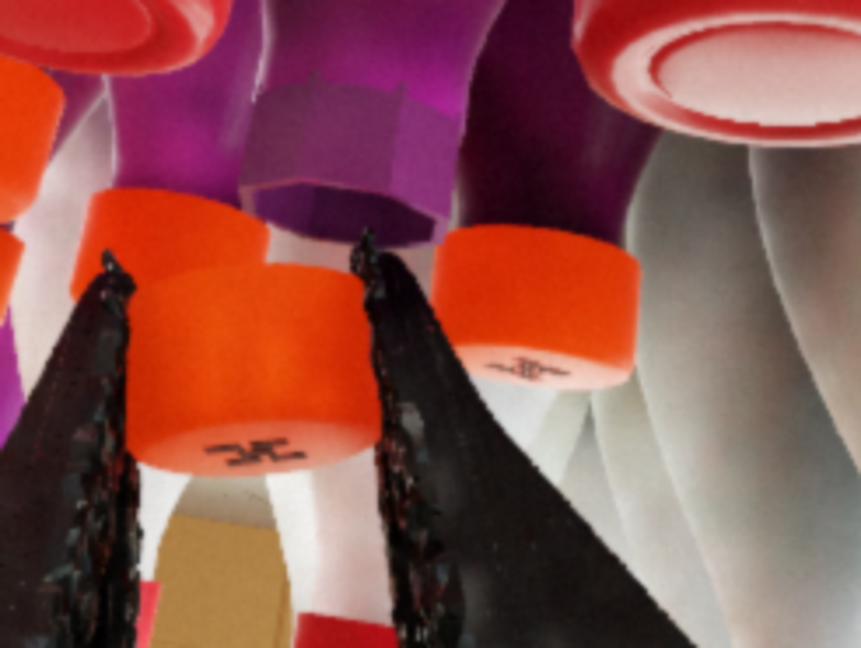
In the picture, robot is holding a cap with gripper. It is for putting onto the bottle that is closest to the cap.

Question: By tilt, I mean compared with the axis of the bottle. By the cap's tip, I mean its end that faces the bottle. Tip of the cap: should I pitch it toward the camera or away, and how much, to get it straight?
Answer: Toward, 6.4°
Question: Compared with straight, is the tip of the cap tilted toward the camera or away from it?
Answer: The tip is tilted 6.4° away from the camera.
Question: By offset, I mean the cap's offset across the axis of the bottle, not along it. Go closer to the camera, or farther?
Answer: Closer.
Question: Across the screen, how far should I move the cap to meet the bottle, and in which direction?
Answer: 8.7 mm to the right
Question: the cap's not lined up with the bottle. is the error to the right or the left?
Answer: to the left
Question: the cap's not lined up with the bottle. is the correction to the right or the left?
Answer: to the right
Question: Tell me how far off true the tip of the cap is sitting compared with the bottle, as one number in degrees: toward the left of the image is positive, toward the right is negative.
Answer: 13.0°
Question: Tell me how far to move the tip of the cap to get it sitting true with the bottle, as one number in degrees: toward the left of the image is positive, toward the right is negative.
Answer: -13.0°
